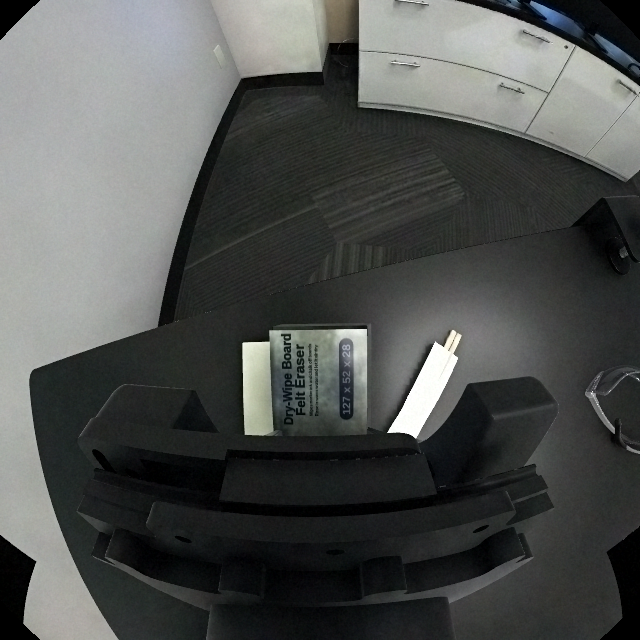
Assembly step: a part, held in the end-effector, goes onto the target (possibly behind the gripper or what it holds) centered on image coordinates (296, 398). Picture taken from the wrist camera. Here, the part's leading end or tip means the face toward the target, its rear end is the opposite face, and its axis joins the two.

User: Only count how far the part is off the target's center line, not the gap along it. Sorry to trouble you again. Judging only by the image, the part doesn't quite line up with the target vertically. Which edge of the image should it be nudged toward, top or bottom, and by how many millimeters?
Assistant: Top, 17 mm
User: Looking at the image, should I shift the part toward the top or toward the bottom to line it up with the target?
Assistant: Shift it toward the top of the image.
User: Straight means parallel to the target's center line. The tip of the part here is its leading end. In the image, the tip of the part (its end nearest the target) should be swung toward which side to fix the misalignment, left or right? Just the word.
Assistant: right
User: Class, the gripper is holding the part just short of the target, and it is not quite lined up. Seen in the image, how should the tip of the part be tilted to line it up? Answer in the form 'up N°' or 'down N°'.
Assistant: down 10.0°
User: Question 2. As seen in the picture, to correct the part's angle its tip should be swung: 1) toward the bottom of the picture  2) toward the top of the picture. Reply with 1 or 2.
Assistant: 1
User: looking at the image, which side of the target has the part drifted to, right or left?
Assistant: right
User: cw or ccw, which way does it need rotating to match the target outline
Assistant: ccw
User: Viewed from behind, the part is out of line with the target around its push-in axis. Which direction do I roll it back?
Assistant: Counterclockwise
